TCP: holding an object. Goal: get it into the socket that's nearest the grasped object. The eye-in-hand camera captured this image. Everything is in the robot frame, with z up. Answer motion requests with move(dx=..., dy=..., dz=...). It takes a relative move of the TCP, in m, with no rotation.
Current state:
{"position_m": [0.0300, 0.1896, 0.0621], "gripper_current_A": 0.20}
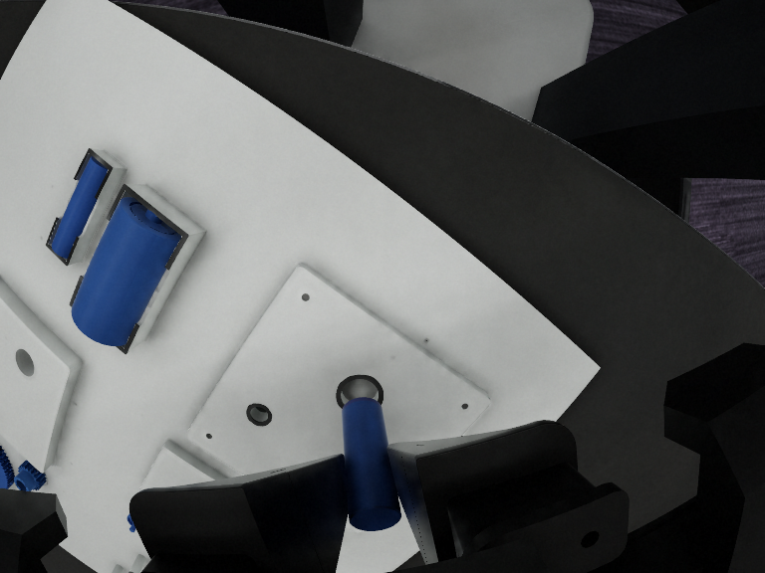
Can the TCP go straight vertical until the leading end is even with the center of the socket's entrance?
move(dx=0.0000, dy=0.0000, dz=-0.0241)
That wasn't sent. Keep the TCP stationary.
move(dx=0.0000, dy=0.0000, dz=0.0000)
